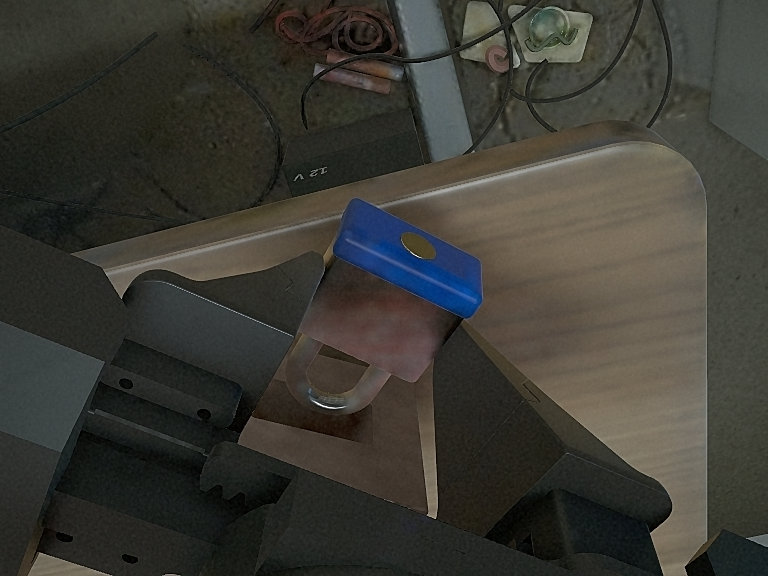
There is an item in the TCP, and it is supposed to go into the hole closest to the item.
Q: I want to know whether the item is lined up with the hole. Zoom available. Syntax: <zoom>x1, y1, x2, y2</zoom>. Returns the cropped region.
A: <zoom>120, 196, 500, 576</zoom>
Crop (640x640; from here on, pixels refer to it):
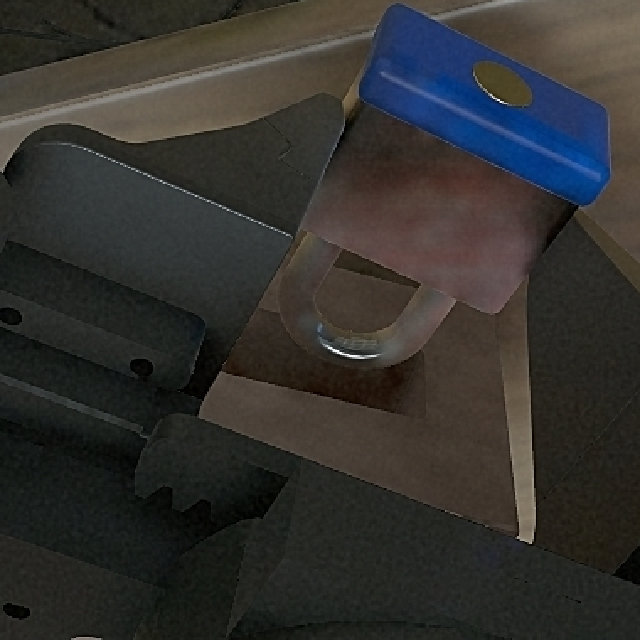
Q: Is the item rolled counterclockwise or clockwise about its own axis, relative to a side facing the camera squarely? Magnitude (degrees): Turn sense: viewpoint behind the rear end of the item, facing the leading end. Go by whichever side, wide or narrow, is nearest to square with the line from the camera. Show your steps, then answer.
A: Across its leading end, its midline runs from [294, 342] to [354, 368]
Square to the camera, that would run from [296, 337] to [352, 373]
So it's rolled about 14° counterclockwise
So: counterclockwise, 14 degrees
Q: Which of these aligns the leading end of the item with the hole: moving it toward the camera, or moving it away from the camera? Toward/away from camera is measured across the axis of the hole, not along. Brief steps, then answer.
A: Leading end at [324, 355], hole at [326, 359]
Gap along the axis ≈ 4.9 mm
Pushed straight in, it lands at [317, 373]
Its miss has a component of 16.5 px toward the camera
Scale that way ≈ 3.35 px/mm
Offset = 16.5 / 3.35 = 4.9 mm
So: away
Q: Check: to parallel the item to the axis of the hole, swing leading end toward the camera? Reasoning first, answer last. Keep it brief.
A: If it were straight, the item would be seen about 51° from end-on
It's seen about 46° from end-on
Its rear end leans 51 - 46 = 5° toward the camera, so its leading end points away from the camera
So: yes
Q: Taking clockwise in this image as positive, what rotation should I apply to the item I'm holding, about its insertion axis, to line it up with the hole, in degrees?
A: -5°
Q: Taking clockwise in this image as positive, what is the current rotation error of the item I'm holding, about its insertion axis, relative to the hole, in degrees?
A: +5°
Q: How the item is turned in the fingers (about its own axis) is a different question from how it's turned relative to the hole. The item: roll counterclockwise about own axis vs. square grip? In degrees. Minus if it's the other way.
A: -2
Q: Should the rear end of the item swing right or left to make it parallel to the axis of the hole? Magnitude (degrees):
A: left, 9 degrees
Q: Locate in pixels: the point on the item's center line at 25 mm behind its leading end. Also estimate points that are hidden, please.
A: [380, 270]
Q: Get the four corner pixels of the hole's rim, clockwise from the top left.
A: [230, 300], [424, 349], [426, 420], [215, 370]
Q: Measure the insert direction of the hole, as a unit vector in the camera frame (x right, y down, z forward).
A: [-0.33, 0.82, 0.47]
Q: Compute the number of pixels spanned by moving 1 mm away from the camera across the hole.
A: 3.3
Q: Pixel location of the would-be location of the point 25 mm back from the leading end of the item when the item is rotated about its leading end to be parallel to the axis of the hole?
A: [363, 254]
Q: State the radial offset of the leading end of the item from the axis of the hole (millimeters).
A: 5.0 mm
